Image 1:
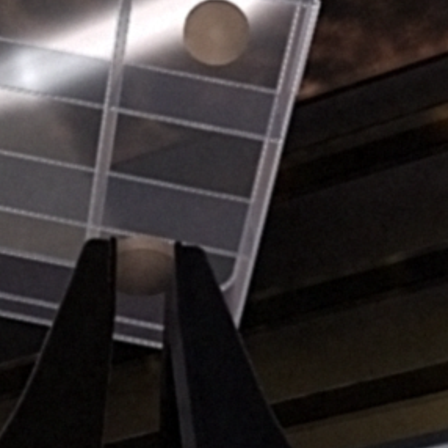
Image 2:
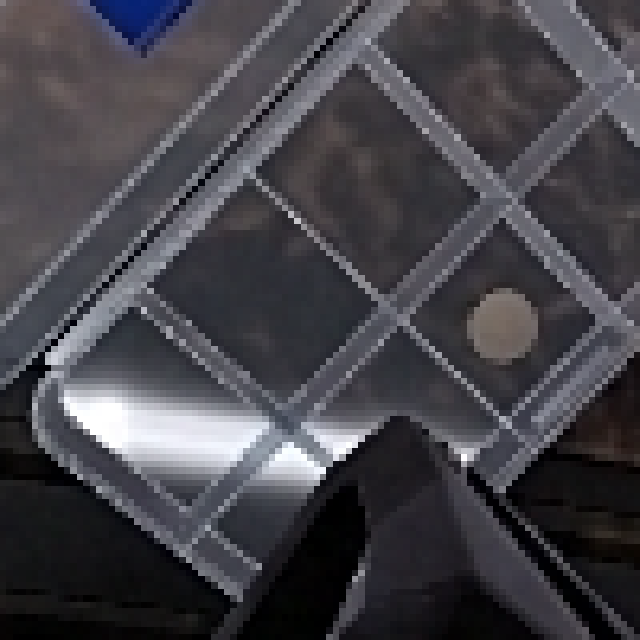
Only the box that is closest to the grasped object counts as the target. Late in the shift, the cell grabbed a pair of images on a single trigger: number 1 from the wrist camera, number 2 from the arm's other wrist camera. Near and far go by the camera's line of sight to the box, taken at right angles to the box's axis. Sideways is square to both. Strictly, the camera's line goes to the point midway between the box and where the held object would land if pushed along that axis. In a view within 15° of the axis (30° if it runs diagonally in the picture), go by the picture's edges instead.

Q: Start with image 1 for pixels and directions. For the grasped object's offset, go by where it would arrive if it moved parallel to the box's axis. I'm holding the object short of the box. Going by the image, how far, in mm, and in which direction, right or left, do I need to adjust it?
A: 4 mm, right
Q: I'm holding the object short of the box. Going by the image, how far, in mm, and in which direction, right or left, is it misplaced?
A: 4 mm, left
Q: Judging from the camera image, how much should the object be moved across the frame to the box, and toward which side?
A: 4 mm toward the right
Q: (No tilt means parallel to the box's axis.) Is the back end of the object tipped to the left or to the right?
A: right
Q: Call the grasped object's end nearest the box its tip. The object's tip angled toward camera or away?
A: toward
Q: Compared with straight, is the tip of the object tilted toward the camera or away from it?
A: The tip is tilted 15° toward the camera.
